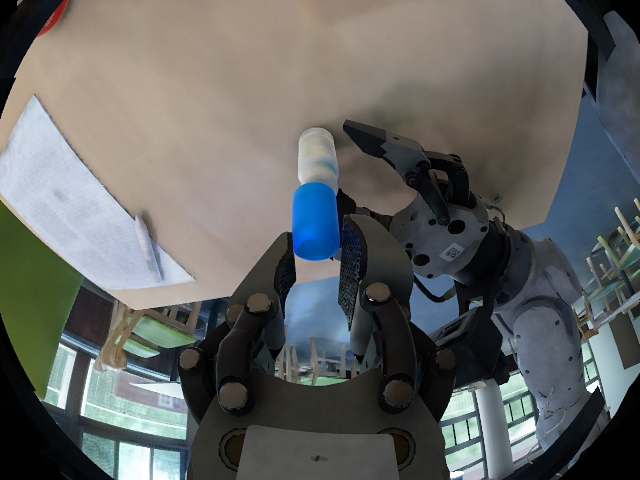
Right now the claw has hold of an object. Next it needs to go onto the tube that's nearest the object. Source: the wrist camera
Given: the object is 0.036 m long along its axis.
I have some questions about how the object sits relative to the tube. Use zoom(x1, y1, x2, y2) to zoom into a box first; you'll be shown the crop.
zoom(260, 160, 370, 270)
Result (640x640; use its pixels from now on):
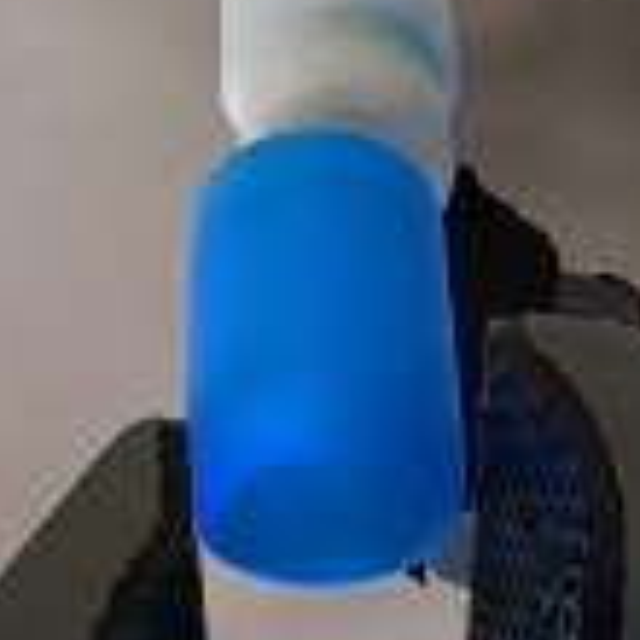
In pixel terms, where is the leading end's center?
(315, 222)
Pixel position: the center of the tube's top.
(348, 183)
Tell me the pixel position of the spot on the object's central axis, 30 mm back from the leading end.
(323, 466)
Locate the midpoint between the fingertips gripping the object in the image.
(335, 439)
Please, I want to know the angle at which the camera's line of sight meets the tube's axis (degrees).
40 deg
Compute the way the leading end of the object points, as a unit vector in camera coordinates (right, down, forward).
[-0.04, -0.80, 0.60]
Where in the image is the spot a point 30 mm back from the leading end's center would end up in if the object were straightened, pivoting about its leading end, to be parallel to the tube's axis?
(326, 454)
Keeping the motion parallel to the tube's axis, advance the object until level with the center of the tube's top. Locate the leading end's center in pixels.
(314, 188)
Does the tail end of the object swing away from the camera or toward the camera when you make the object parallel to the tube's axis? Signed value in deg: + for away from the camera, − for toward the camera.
-3
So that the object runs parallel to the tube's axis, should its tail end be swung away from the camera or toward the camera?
toward
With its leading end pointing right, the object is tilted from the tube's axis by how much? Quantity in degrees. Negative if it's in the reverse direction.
1
